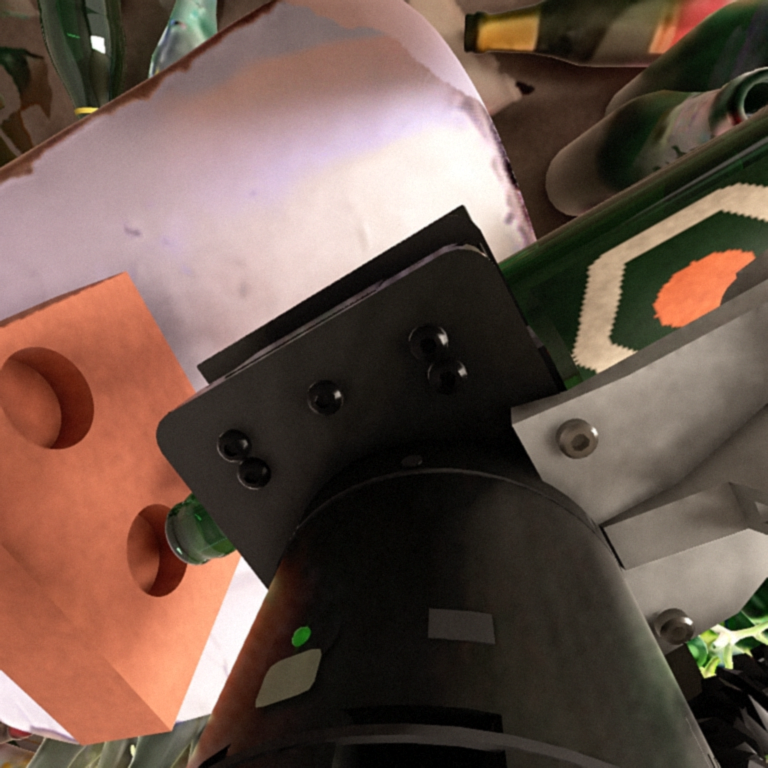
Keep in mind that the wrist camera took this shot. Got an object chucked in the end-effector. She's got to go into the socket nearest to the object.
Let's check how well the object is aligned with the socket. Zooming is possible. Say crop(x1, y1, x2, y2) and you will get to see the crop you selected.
crop(60, 450, 240, 630)
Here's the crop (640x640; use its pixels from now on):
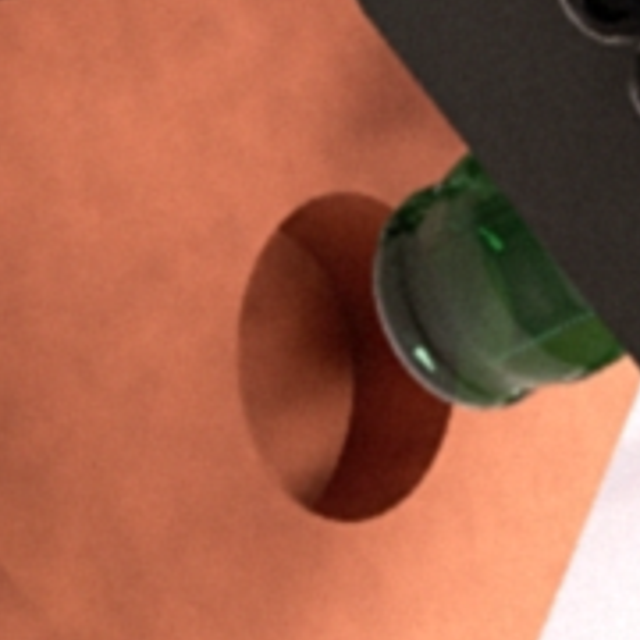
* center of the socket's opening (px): (356,351)
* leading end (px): (452,304)
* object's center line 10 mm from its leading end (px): (523,265)
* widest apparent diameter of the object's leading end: 228 px
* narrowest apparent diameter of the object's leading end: 147 px
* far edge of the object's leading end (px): (520,288)
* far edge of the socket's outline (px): (455,326)
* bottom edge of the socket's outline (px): (377,517)
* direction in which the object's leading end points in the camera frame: [-0.86, 0.48, 0.14]
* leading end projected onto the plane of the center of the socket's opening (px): (410,314)
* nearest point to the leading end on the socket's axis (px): (400,340)

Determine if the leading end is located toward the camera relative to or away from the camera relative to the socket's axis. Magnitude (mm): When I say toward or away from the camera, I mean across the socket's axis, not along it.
away, 10 mm

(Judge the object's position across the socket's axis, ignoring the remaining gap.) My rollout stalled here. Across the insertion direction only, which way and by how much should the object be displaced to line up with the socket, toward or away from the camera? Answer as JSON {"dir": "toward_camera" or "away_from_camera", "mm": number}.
{"dir": "toward_camera", "mm": 10}

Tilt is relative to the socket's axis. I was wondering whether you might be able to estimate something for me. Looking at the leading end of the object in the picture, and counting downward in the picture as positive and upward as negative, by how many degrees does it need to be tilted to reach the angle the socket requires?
-13°

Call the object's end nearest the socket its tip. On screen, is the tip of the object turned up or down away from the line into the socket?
down

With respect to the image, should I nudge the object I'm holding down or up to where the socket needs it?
down

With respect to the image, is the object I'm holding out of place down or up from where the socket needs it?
up
